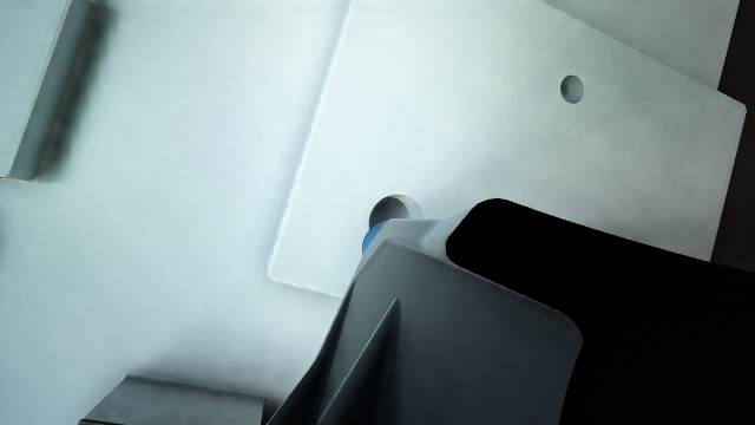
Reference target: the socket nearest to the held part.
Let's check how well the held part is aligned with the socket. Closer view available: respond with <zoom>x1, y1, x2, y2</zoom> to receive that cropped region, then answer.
<zoom>340, 160, 520, 340</zoom>
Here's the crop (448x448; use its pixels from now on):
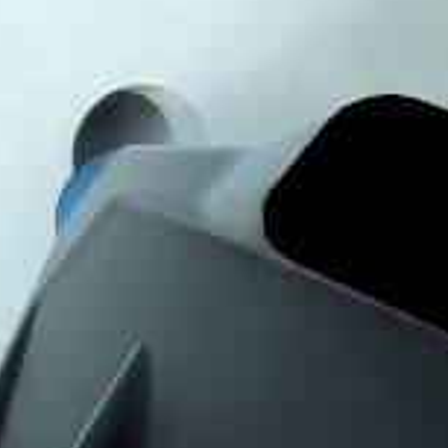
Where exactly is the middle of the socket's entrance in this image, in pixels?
[144, 157]
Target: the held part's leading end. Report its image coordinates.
[122, 218]
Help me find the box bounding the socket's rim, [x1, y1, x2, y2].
[72, 84, 212, 230]
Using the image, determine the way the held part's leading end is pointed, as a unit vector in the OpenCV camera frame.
[-0.21, -0.05, 0.98]
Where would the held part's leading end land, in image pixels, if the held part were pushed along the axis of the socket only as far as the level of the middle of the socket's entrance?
[119, 217]
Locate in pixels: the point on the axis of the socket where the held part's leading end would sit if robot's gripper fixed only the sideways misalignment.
[147, 158]
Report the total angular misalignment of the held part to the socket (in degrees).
2°
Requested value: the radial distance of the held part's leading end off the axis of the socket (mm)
7.4 mm
